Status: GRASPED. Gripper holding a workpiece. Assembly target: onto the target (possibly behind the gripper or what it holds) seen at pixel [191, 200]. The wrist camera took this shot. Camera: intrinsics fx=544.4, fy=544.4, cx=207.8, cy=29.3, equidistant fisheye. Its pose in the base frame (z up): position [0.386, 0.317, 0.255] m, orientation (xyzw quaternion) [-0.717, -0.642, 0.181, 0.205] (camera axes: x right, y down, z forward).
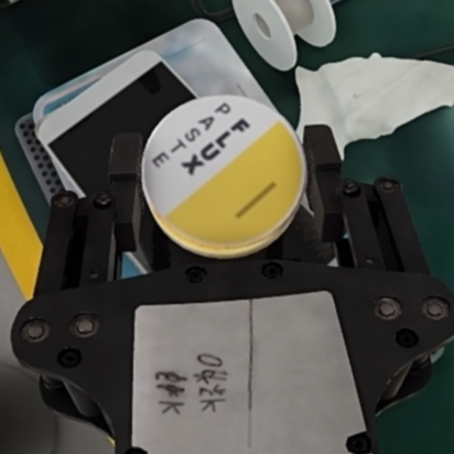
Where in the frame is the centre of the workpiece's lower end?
[223, 184]

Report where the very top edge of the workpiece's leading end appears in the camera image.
[222, 114]

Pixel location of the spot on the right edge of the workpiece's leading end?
[300, 182]

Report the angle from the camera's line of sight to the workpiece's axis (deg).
17.7

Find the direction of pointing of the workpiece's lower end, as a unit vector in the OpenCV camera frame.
[0.01, 0.56, 0.83]

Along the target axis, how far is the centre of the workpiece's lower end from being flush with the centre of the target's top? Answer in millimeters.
Unclear from nearly end-on: roughly 34 to 57 mm. A look from the side would help.

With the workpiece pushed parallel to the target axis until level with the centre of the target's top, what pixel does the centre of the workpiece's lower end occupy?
[220, 214]

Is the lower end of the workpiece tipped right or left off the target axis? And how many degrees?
0.8° right

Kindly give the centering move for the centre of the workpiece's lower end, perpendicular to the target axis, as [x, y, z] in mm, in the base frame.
[-7.1, -10.8, 0.0]

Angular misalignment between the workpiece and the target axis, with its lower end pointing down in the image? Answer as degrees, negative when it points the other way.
2.2

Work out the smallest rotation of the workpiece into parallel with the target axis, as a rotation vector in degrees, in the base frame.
[-1, 2, 0]

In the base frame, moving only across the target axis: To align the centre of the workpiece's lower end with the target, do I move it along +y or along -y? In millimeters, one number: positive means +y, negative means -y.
-10.8

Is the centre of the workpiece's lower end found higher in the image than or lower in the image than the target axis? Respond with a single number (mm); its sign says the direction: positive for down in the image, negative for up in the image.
5.9
